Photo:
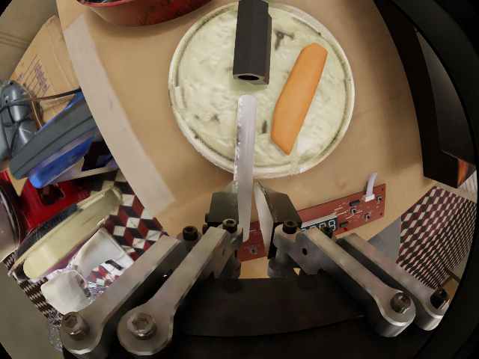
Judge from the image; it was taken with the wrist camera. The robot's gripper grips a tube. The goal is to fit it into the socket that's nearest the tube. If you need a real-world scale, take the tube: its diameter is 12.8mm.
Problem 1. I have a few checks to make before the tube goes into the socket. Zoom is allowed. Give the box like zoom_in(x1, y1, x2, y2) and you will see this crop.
zoom_in(190, 50, 320, 180)
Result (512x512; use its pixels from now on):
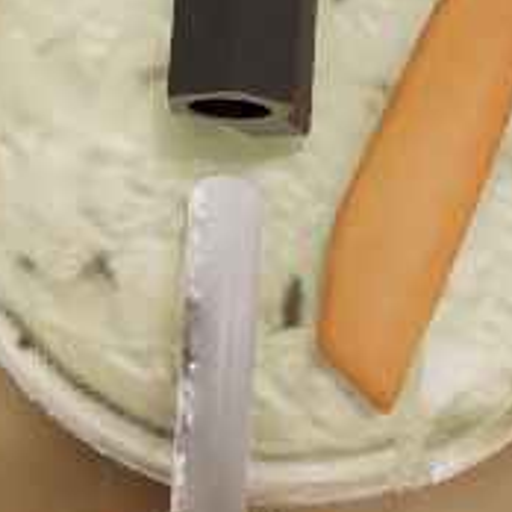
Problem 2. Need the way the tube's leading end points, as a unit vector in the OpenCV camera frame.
[0.06, -1.00, -0.06]
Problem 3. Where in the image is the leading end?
(227, 185)
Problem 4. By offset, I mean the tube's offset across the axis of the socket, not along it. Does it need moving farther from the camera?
No.
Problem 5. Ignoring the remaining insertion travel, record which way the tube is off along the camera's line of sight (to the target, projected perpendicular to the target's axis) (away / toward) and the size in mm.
Away, 5.8 mm
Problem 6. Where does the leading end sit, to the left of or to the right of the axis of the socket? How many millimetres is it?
Right, 0.6 mm
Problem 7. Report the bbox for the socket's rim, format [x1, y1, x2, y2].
[186, 98, 271, 119]
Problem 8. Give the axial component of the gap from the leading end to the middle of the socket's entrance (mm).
12.7 mm
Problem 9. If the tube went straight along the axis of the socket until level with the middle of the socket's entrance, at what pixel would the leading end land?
(232, 117)
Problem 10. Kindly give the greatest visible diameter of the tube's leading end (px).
70 px
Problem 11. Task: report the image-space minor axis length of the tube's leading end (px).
23 px
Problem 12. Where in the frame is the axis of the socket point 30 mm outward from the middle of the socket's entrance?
(217, 279)
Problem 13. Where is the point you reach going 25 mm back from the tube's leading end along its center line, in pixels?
(219, 321)
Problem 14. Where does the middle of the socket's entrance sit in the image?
(229, 109)
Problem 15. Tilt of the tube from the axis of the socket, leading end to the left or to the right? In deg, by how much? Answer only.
Left, 1°
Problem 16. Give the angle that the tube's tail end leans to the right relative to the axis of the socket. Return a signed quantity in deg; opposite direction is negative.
+1
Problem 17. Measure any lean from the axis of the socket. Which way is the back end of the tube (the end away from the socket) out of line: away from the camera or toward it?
Toward it
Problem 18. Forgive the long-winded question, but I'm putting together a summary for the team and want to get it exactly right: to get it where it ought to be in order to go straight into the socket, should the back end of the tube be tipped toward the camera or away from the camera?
Away
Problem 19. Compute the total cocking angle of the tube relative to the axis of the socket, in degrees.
11°
